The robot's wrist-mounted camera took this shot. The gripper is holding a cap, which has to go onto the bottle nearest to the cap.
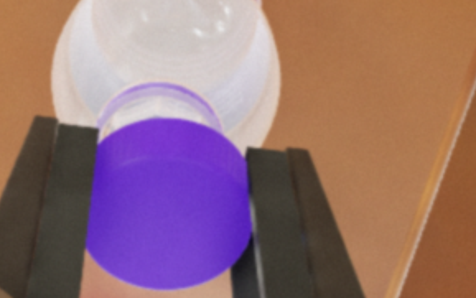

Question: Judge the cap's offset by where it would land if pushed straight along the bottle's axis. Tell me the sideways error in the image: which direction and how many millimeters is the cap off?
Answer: Right, 2.6 mm
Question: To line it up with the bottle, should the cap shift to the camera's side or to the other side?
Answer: the other side
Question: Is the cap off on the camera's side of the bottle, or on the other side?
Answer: the camera's side
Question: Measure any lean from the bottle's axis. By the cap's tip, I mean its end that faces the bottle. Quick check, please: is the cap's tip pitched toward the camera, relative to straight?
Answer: Yes
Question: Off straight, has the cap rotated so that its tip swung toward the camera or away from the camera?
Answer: Toward the camera
